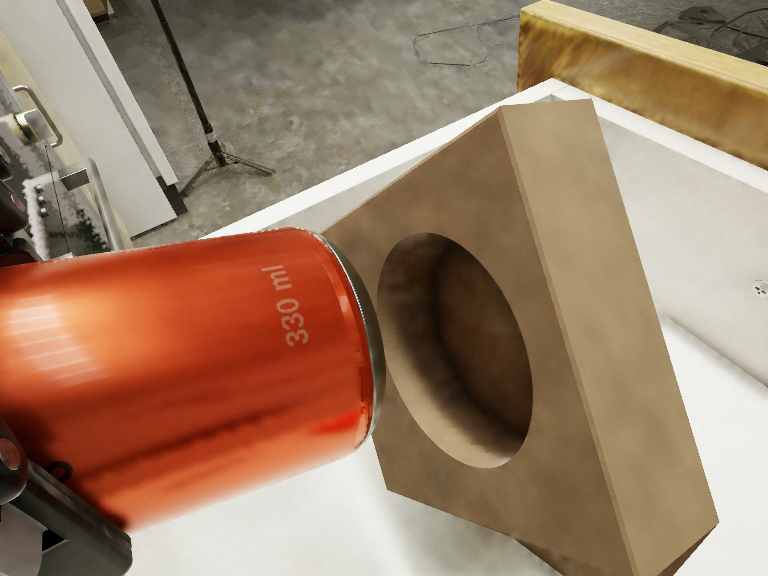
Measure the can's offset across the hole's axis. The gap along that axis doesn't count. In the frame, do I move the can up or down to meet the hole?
down
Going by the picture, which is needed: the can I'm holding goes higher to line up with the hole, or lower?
lower
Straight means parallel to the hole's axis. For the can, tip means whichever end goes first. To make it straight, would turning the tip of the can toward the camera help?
No
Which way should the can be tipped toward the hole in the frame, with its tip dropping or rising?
rising
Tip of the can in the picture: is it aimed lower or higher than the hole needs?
lower
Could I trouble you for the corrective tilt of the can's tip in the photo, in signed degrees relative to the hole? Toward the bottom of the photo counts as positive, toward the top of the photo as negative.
-2.7°
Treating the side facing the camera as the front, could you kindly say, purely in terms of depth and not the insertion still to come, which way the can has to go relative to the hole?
Toward the front
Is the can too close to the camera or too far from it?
Too far
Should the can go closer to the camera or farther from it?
Closer
